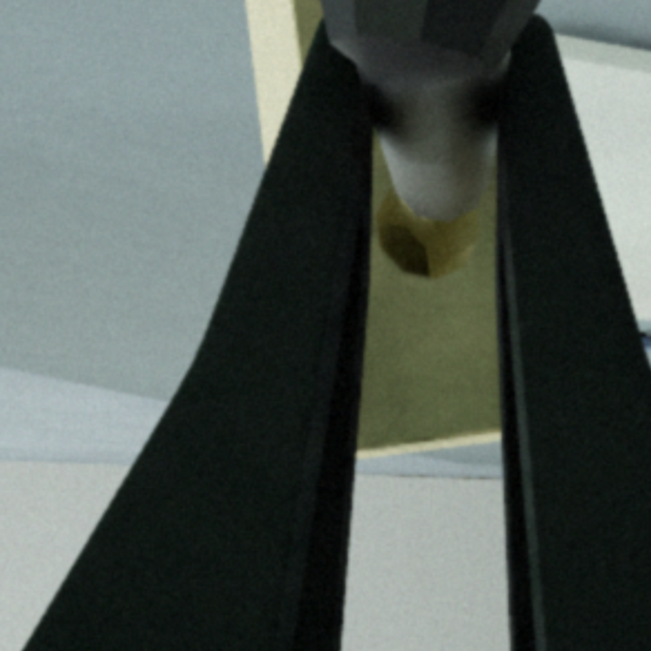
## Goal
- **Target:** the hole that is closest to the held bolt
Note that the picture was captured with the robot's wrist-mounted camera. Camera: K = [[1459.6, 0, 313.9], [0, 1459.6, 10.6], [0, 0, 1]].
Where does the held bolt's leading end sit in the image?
(441, 172)
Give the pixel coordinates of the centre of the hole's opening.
(428, 225)
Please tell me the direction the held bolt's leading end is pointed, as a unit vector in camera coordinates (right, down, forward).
[0.10, 0.25, 0.96]
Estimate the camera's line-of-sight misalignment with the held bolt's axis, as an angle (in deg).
8.3
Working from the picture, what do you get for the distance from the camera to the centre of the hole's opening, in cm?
18.3 cm
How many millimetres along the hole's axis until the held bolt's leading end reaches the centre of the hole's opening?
18.2 mm
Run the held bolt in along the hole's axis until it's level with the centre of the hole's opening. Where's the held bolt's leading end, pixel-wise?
(410, 205)
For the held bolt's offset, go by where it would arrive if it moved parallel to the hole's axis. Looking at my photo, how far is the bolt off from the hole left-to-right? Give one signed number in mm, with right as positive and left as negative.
-2.2 mm
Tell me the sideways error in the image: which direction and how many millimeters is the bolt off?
Left, 2.2 mm
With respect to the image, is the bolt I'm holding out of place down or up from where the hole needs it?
up
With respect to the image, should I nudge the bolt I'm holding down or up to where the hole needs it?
down
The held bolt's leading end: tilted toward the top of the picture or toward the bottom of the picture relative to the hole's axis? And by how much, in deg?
4.8° up
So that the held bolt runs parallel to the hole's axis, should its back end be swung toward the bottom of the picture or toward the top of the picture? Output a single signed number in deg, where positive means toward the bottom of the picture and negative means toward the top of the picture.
-4.8
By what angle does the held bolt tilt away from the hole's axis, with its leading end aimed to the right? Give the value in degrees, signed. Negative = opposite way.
13.1
